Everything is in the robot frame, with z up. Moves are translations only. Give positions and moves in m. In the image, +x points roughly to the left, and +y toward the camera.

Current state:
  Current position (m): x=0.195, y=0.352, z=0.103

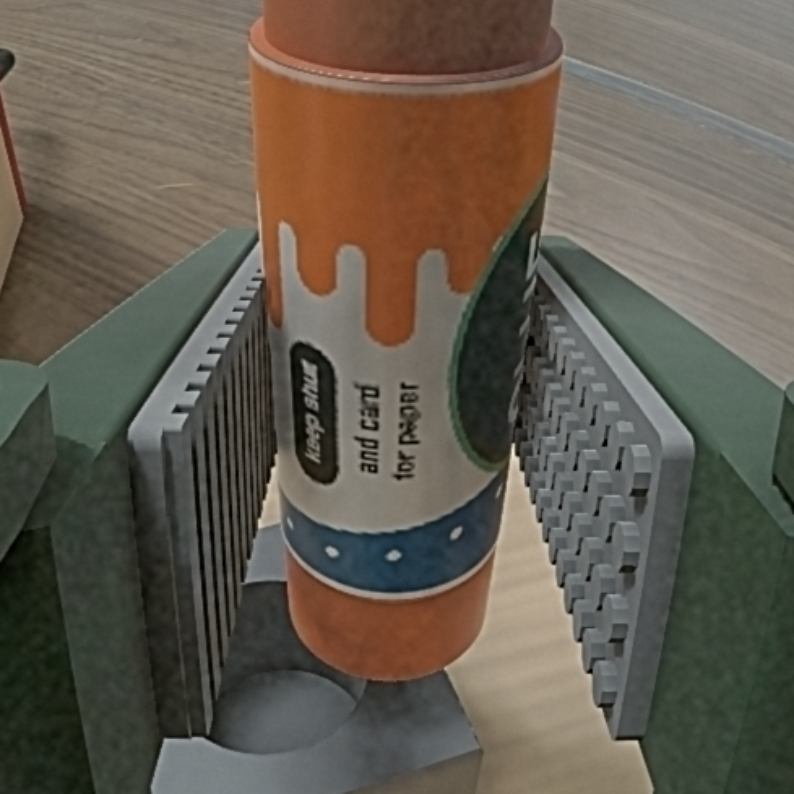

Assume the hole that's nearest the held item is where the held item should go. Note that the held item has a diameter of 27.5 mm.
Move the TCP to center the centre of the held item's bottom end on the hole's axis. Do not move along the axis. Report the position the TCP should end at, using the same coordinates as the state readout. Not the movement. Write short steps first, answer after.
Now at x=0.195, y=0.352, z=0.103
Move by x=0.018, y=0.000, z=0.000
x: 0.195 + 0.018 = 0.213
y: 0.352 + 0.000 = 0.352
z: 0.103 + 0.000 = 0.103
Final answer: x=0.213, y=0.352, z=0.103
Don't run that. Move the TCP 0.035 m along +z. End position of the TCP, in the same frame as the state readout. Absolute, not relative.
x=0.195, y=0.352, z=0.138
